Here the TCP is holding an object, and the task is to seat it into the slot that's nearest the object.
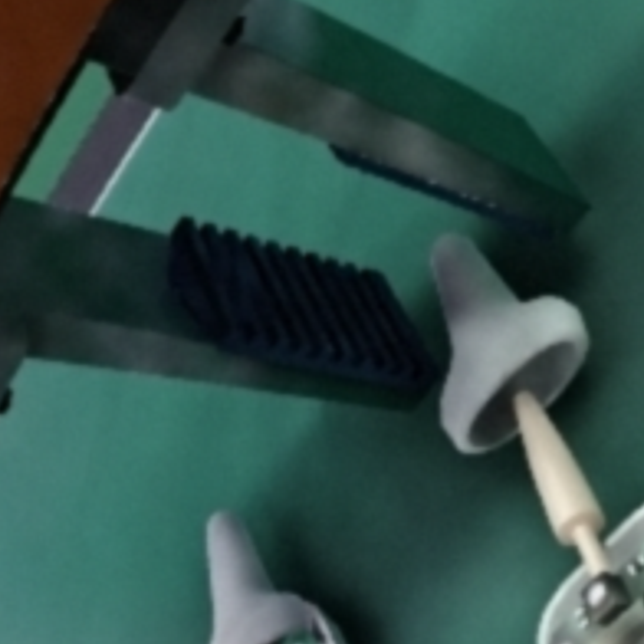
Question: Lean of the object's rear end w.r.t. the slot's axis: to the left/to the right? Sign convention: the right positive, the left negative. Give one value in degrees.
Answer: -1.5
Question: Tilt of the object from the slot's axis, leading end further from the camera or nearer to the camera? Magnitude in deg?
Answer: 4.4° further
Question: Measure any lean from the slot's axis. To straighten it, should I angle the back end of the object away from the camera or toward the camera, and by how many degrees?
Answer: Away from the camera, 4.4 degrees
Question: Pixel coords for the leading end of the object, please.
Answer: [522, 398]
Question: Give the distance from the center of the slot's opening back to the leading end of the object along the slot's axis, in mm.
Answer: 1
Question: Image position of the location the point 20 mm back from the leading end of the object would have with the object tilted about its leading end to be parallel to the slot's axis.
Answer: [576, 506]
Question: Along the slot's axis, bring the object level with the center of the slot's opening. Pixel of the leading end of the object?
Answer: [519, 391]
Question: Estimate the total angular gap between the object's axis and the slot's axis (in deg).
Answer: 4.6
